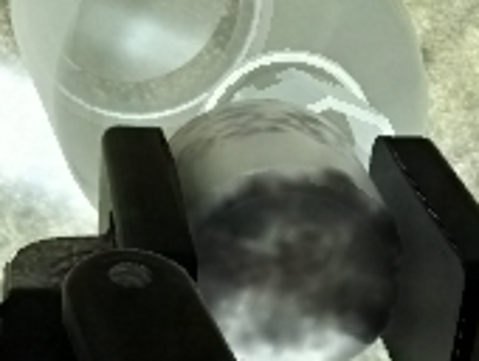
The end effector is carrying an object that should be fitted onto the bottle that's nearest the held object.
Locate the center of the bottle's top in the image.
[326, 180]
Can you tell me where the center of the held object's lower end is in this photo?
[253, 202]
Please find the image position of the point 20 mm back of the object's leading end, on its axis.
[281, 276]
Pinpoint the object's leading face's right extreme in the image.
[365, 203]
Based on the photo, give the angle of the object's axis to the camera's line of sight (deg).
26.9°
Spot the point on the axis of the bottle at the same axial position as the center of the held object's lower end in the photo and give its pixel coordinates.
[349, 202]
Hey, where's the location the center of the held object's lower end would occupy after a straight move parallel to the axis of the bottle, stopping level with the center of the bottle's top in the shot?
[236, 180]
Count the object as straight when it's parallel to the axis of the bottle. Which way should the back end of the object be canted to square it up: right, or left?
It should be canted right.
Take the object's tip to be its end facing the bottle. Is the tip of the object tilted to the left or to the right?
The tip is tilted to the right.
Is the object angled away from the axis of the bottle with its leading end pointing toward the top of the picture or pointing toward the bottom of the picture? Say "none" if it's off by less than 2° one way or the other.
Up
